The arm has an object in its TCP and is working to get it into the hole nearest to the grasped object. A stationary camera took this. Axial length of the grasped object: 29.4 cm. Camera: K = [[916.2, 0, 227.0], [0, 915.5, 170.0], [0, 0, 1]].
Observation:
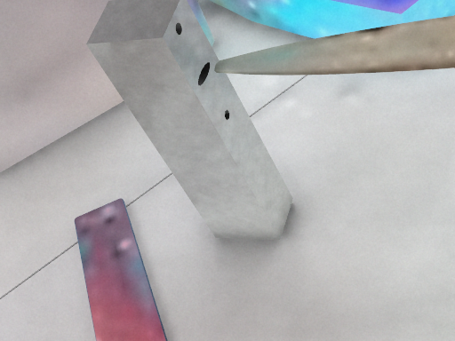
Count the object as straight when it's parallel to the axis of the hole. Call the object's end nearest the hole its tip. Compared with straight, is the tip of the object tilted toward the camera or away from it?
The tip is tilted 5.7° toward the camera.
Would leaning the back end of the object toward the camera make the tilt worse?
No
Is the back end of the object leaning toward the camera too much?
No
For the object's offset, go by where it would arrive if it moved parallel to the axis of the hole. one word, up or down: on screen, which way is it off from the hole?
up
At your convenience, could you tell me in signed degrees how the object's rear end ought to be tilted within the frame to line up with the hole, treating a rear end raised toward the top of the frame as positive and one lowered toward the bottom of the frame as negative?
-2.1°
